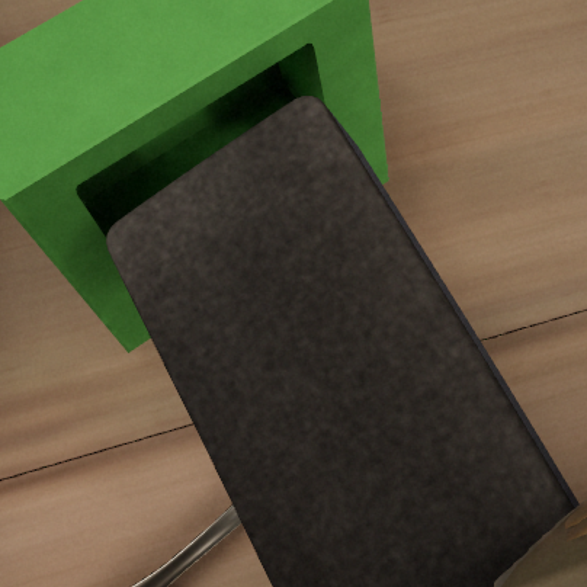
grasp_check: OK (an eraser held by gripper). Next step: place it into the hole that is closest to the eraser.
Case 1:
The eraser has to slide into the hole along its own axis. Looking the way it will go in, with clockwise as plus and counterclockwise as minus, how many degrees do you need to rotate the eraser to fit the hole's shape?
+16.3°
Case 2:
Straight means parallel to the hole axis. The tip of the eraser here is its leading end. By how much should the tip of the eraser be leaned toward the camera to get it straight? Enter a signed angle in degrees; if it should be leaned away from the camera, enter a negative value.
-7.1°
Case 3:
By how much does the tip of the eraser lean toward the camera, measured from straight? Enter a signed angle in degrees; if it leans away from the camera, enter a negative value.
7.1°
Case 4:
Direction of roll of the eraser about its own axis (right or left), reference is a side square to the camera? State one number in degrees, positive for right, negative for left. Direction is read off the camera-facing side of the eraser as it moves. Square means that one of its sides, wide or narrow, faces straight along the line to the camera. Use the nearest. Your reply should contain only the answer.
-11.4
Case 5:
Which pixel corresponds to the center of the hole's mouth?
(214, 158)
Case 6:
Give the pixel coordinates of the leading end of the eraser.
(230, 176)
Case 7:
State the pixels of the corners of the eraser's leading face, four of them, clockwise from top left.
(102, 222), (305, 86), (346, 135), (166, 253)
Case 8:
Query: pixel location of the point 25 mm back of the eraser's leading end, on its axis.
(286, 277)
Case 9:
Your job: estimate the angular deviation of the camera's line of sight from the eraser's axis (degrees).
63.9
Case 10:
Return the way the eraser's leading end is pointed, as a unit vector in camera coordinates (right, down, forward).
[-0.48, -0.83, 0.30]
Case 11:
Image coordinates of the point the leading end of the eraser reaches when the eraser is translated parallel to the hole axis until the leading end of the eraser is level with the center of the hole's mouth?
(216, 158)
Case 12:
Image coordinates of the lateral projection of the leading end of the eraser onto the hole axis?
(229, 176)
